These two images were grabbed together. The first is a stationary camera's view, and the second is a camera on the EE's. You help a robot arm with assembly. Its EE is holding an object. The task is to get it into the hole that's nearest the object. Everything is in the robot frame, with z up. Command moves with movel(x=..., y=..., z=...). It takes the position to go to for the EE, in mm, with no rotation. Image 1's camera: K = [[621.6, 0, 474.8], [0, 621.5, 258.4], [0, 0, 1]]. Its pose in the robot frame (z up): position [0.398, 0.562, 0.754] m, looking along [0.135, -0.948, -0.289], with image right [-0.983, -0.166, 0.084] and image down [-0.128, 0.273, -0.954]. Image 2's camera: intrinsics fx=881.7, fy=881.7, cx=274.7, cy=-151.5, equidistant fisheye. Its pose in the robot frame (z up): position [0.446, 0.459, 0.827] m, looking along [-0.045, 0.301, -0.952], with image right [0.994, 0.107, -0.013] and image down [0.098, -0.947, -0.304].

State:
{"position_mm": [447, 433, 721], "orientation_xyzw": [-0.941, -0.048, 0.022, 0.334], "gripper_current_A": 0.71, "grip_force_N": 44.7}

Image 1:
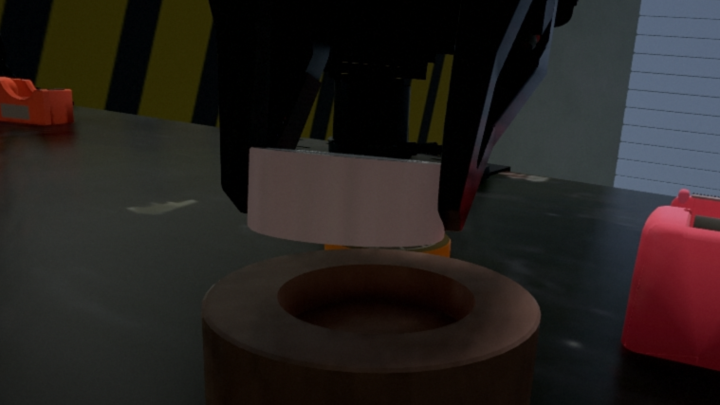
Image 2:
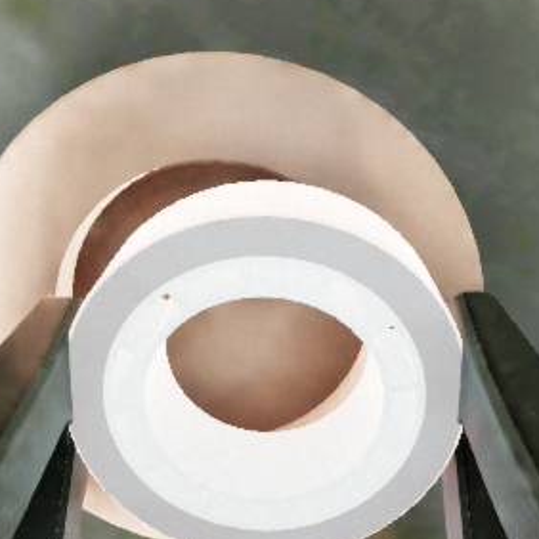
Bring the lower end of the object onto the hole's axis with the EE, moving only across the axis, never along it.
movel(x=439, y=433, z=721)

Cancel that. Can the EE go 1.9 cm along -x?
movel(x=428, y=433, z=721)
